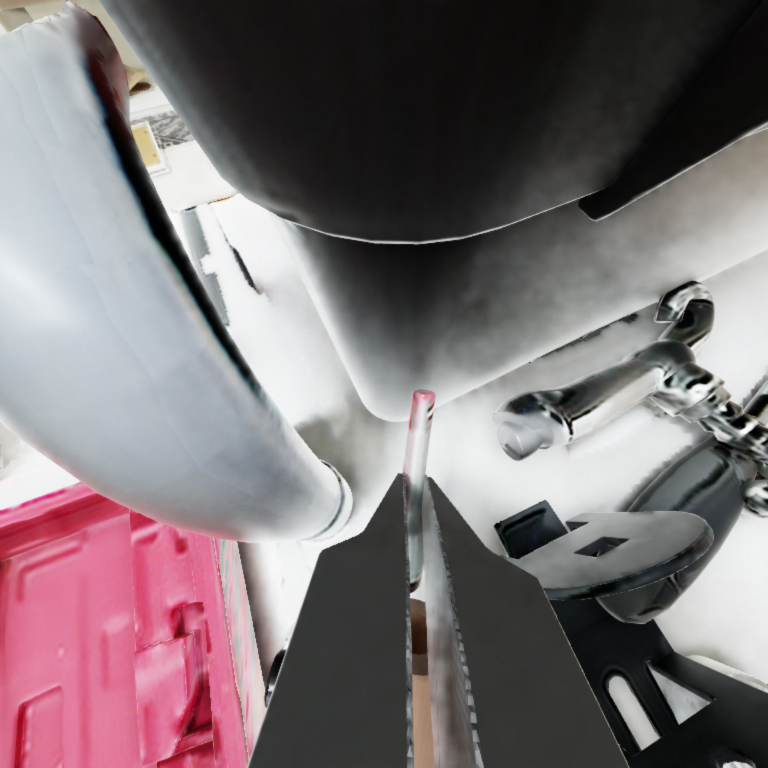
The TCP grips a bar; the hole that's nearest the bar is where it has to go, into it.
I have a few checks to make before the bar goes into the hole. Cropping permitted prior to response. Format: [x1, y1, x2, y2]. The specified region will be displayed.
[210, 420, 530, 740]
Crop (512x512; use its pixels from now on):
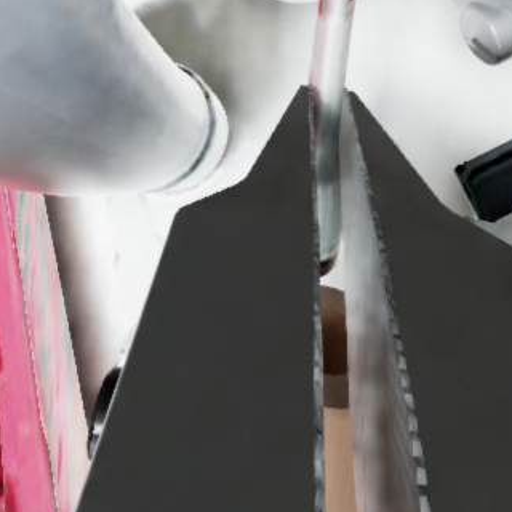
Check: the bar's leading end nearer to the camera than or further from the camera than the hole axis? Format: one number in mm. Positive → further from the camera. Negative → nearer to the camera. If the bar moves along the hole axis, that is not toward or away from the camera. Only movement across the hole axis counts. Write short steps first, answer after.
Leading end at [307, 257], hole at [324, 337]
Gap along the axis ≈ 3.7 mm
Pushed straight in, it lands at [304, 279]
Its miss has a component of 50.9 px further from the camera
Scale that way ≈ 5.22 px/mm
Offset = 50.9 / 5.22 = 9.8 mm
Answer: 9.8
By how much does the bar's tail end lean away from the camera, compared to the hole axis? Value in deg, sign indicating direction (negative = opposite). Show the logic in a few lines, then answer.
Leading end at [307, 257]
30 mm back along its center line: [331, 82]
If it were straight, that would be at [332, 77]
The difference has a component of 4.3 px nearer to the camera
At about 2.09 px/mm, that's 4.3 / 2.09 = 2.1 mm
Its tail end leans asin(2.1 / 30) = 4° that way, so its leading end points further from the camera
Answer: -4
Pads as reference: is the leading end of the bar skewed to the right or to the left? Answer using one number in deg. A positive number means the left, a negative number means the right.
2
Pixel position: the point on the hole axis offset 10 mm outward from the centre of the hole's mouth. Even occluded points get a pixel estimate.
[334, 270]
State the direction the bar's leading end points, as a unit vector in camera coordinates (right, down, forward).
[-0.11, 0.99, 0.13]
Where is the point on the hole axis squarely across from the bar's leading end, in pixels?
[328, 312]
